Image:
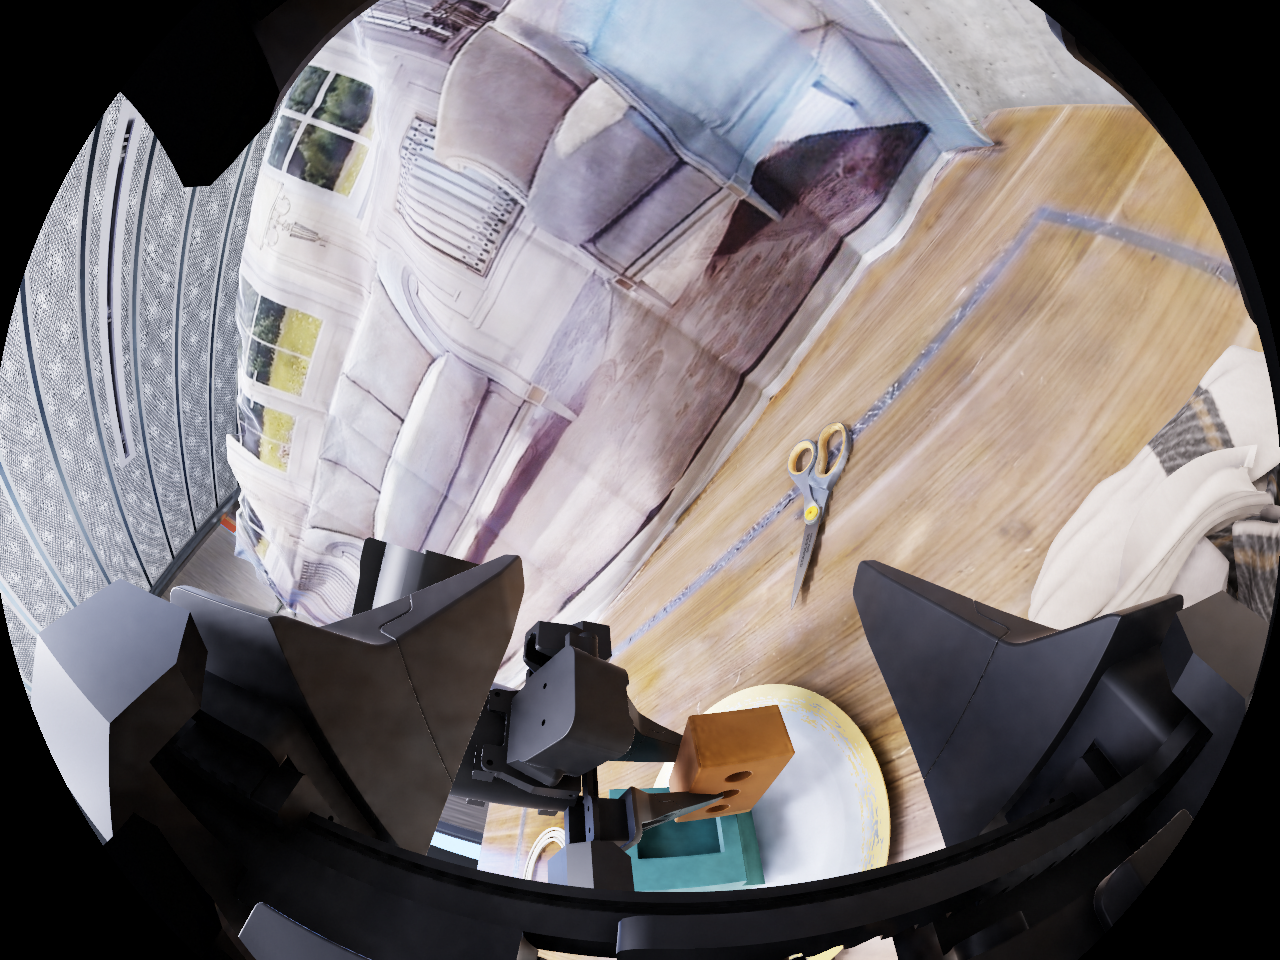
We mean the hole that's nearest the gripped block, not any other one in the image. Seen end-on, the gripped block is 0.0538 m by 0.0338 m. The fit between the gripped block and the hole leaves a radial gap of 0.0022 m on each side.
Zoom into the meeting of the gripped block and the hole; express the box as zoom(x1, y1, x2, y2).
zoom(590, 690, 840, 940)
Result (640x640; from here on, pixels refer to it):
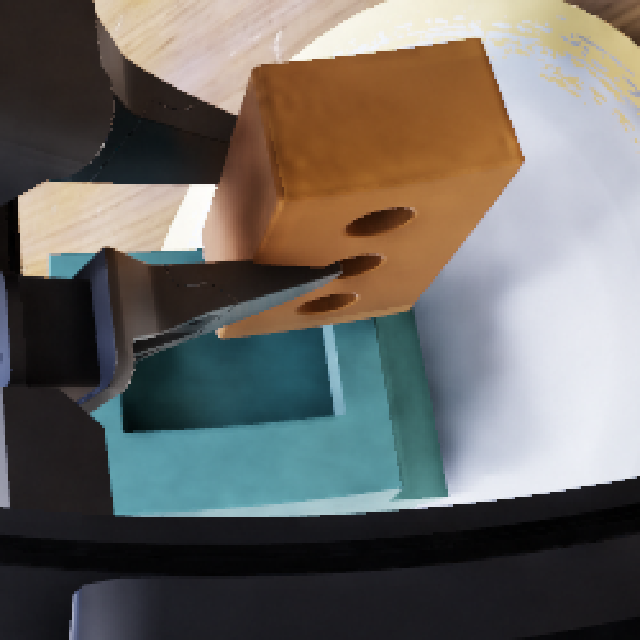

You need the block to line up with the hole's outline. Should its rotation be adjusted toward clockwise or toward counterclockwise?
It should be adjusted toward clockwise.

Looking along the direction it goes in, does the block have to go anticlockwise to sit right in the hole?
No

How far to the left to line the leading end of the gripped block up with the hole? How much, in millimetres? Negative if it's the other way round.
+12.5

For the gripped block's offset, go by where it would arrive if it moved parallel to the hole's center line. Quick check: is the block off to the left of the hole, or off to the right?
It's off to the right.

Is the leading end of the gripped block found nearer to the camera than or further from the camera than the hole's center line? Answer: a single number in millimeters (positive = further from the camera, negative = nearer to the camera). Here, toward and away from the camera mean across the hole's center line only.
+30.5

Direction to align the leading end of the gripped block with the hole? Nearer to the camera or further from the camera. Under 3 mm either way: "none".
nearer

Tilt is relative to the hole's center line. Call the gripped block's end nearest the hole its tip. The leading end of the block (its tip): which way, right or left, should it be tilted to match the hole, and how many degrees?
Right, 4.1°

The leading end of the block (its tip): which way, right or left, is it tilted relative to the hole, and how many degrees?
Left, 4.1°

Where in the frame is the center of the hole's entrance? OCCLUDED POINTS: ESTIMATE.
[229, 363]

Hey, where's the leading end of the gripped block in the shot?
[303, 274]

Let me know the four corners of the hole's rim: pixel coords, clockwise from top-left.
[117, 308], [327, 292], [345, 414], [122, 432]

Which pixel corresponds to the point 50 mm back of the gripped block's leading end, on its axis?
[341, 206]

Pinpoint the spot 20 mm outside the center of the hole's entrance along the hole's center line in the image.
[234, 343]

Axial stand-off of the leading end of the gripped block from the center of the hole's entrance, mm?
Unclear at this size: about 0 to 10 mm. A closer look would settle it.

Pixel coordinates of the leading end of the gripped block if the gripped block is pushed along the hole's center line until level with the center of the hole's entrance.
[302, 279]

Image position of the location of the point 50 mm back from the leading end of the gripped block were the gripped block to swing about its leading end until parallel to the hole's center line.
[326, 205]

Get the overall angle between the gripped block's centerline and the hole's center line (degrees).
4.2 degrees
